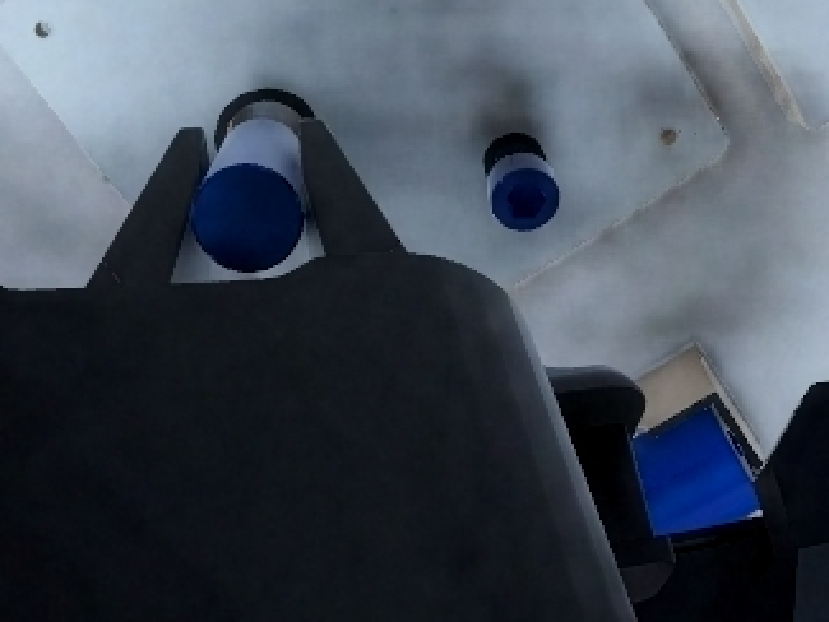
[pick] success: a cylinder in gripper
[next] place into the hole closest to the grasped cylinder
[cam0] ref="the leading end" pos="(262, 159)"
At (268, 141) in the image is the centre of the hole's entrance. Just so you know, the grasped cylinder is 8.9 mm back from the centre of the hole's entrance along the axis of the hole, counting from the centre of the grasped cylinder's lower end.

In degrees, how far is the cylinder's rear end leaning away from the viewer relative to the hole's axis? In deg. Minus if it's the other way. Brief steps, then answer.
If it were straight, the cylinder would be seen about 23° from end-on
It's seen about 10° from end-on
Its rear end leans 23 - 10 = 13° toward the viewer, so its leading end points away from the viewer
So: -13

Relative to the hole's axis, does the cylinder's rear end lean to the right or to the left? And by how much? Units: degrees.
1° right

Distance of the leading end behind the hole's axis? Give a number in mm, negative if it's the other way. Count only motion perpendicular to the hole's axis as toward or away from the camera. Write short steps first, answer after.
Leading end at (262, 159), hole at (268, 141)
Gap along the axis ≈ 8.9 mm
Pushed straight in, it lands at (267, 142)
Its miss has a component of 1.5 px away from the viewer
Scale that way ≈ 4.63 px/mm
Offset = 1.5 / 4.63 = 0.3 mm
So: 0.3
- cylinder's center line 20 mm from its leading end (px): (256, 179)
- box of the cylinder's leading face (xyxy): [219, 118, 304, 200]
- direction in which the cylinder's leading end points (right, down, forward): [-0.04, -0.07, 1.00]
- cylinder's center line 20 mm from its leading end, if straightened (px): (247, 203)
